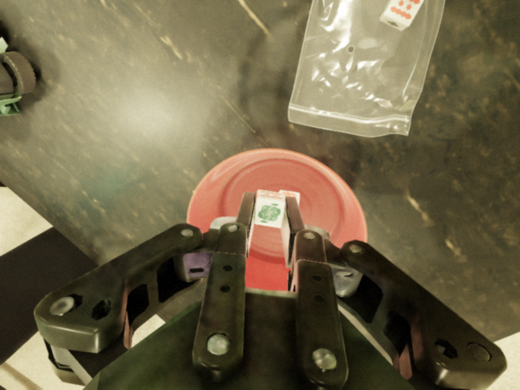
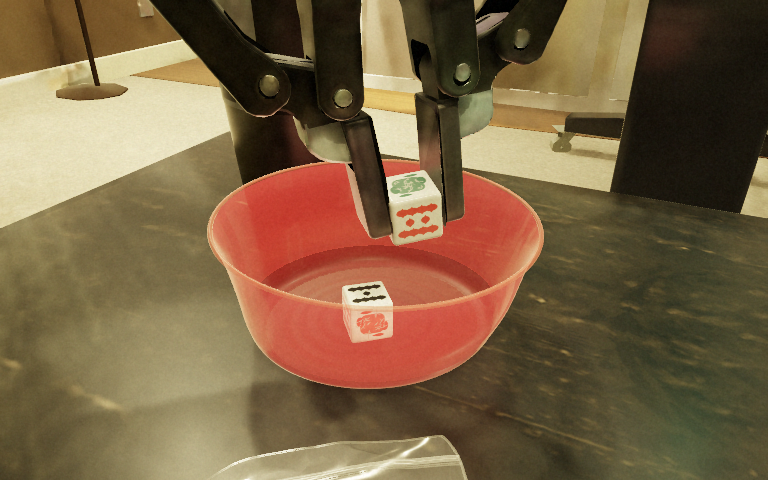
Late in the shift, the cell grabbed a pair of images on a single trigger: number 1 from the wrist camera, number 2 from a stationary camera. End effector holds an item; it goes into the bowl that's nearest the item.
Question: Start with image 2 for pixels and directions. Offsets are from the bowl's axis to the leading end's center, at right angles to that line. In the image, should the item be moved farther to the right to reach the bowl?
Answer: No
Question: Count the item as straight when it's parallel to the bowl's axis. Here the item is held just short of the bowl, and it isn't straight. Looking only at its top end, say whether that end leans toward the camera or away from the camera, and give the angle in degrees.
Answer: Toward the camera, 9°
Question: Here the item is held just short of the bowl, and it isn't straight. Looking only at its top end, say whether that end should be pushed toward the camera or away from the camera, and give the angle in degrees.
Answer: Away from the camera, 9°
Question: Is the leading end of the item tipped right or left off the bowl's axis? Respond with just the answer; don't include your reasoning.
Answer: Right
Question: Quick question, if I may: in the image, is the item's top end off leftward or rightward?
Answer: It is off 6° leftward.
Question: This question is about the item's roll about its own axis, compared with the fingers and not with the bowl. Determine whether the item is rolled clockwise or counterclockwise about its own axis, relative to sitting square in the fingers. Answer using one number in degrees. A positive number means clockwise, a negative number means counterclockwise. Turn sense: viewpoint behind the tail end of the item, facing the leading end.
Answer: +1
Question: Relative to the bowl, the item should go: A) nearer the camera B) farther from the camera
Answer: B
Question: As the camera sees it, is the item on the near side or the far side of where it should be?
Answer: the near side
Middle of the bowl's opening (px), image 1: x=271, y=238
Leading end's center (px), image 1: x=269, y=203
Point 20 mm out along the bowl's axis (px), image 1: x=267, y=255
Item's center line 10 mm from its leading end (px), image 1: x=269, y=209
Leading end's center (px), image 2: x=411, y=228
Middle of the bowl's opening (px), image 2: x=376, y=214
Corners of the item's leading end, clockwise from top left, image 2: x=381, y=220, x=427, y=210, x=443, y=237, x=394, y=248
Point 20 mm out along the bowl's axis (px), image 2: x=377, y=163
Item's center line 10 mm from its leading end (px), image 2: x=409, y=202
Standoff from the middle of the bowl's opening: 7.8 mm
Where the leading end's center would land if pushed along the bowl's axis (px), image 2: x=410, y=250
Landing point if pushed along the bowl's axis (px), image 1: x=270, y=198
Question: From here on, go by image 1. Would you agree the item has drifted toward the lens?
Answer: Yes
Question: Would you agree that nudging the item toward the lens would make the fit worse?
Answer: Yes
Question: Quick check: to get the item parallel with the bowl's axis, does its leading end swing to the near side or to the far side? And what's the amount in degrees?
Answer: 8° to the near side
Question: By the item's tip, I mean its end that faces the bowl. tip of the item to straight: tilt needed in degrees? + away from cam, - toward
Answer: -8°
